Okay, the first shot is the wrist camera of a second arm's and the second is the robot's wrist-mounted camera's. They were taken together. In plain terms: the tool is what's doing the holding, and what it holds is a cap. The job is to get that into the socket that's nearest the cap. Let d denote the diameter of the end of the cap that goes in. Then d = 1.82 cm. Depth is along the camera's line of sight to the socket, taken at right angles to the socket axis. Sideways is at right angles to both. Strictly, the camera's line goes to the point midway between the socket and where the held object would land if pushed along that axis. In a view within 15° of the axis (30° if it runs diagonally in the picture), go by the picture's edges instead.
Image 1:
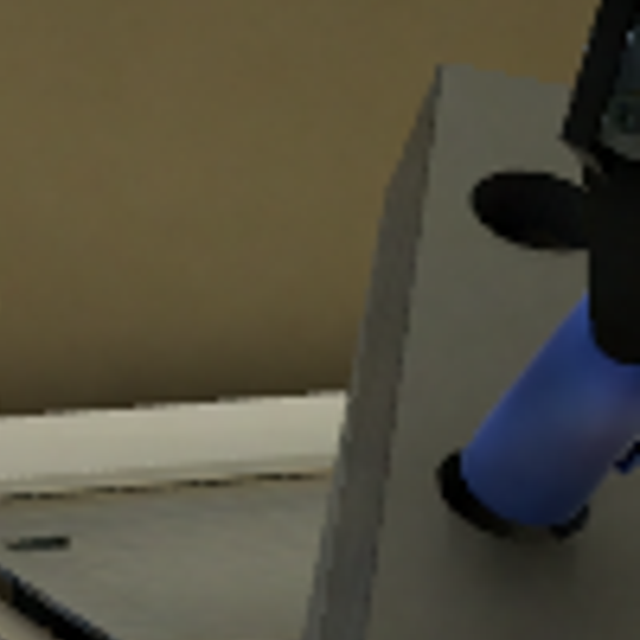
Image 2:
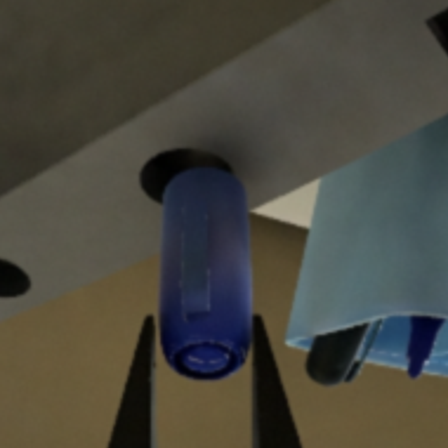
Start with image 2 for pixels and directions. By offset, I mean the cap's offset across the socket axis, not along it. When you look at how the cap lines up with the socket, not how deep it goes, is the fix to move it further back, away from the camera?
Yes
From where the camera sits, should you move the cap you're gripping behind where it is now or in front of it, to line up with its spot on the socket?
Behind
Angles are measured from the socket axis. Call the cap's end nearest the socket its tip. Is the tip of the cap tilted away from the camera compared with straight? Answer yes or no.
yes
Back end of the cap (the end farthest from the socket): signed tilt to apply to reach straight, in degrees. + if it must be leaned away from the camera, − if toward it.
10°
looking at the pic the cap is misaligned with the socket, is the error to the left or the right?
to the right
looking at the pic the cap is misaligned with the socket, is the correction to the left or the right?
to the left
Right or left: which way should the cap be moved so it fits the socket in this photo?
left
